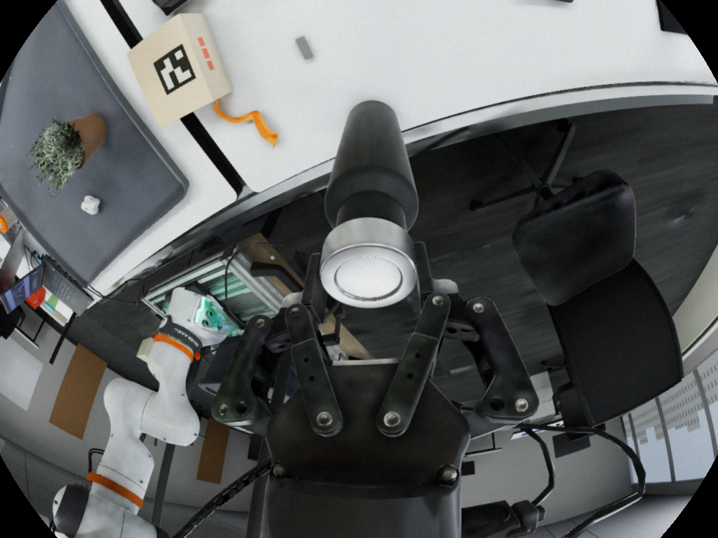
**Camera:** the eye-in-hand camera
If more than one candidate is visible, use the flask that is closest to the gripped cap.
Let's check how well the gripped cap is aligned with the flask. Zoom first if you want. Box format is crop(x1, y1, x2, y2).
crop(280, 190, 440, 350)
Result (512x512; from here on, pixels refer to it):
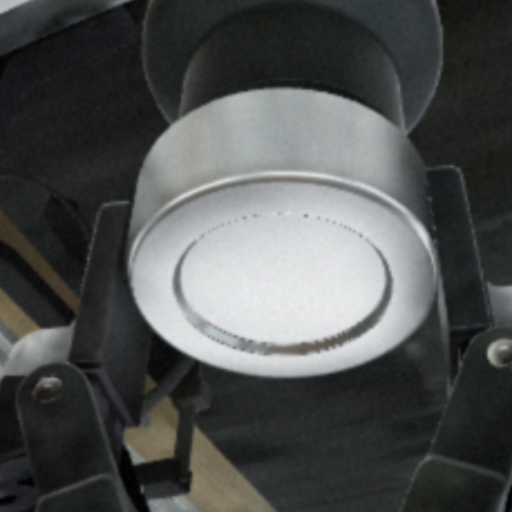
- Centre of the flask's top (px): (290, 176)
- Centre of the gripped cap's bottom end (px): (284, 203)
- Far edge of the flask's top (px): (288, 258)
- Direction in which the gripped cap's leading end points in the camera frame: [0.03, -0.74, 0.67]
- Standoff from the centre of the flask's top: 10.5 mm
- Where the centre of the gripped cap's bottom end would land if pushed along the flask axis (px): (285, 167)
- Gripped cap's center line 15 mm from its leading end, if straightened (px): (282, 261)
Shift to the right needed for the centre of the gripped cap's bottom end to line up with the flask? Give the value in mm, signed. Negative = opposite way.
1.1
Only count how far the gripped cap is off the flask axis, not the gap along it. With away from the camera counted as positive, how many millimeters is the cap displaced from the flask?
-2.4 mm
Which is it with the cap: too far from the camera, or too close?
Too close to the camera, 2.4 mm.
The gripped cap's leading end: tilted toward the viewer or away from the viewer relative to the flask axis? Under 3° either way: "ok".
ok
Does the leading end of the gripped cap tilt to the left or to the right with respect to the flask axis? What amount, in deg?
0°
